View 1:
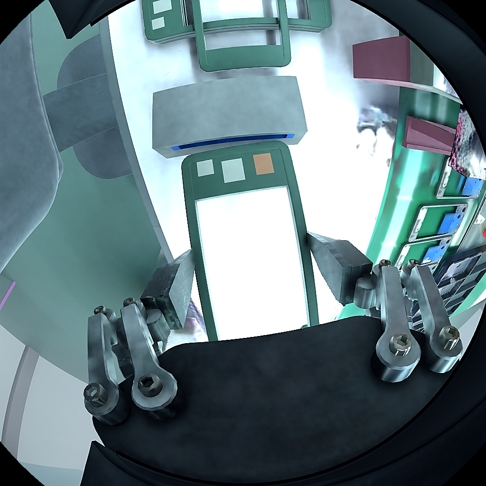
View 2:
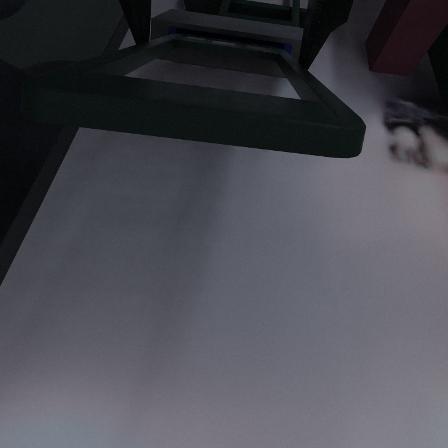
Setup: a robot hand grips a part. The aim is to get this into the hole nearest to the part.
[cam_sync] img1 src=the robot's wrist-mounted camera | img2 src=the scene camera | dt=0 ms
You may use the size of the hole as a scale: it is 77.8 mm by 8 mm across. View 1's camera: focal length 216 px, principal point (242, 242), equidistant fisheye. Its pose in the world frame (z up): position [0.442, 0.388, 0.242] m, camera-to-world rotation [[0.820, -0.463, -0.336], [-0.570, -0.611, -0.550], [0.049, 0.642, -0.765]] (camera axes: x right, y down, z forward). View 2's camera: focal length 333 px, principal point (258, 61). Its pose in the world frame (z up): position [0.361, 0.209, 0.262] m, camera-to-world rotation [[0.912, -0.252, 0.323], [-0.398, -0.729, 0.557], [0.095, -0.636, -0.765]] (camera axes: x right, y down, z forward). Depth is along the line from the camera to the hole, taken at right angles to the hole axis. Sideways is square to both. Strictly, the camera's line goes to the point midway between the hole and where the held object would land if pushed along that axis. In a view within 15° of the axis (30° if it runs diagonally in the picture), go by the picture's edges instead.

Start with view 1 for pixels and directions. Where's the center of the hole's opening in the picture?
(232, 139)
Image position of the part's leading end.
(233, 147)
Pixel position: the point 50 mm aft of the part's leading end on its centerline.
(245, 215)
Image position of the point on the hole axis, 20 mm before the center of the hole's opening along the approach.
(235, 166)
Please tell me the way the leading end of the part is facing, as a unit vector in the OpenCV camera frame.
[-0.16, -0.99, 0.04]
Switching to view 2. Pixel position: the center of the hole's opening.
(229, 41)
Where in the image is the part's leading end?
(228, 45)
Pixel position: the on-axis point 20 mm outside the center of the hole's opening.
(225, 48)
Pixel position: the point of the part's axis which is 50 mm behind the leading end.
(225, 54)
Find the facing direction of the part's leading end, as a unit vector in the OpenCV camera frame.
[-0.05, -0.14, 0.99]
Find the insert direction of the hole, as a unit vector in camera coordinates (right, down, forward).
[0.04, -0.29, 0.96]
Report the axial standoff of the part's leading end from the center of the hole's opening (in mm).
5.5 mm
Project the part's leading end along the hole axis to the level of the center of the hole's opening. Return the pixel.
(229, 43)
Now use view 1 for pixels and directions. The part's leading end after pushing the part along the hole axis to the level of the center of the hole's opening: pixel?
(233, 140)
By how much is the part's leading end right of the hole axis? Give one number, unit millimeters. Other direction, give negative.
0.3
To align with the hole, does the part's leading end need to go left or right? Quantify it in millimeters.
Left, 0.3 mm
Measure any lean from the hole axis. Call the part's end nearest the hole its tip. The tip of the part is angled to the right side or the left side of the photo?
It is angled to the left side.
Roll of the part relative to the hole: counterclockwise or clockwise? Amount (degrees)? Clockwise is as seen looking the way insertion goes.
0°
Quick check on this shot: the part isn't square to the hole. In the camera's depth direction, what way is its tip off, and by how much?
Away from the camera, 9°
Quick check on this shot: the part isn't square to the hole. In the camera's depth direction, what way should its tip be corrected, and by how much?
Toward the camera, 9°
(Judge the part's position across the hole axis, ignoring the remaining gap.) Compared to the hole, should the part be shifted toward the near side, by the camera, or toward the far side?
Toward the near side, 2.0 mm.
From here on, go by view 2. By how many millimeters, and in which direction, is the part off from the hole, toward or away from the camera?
1.8 mm away from the camera
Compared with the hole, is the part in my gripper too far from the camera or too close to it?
It's too far from the camera.
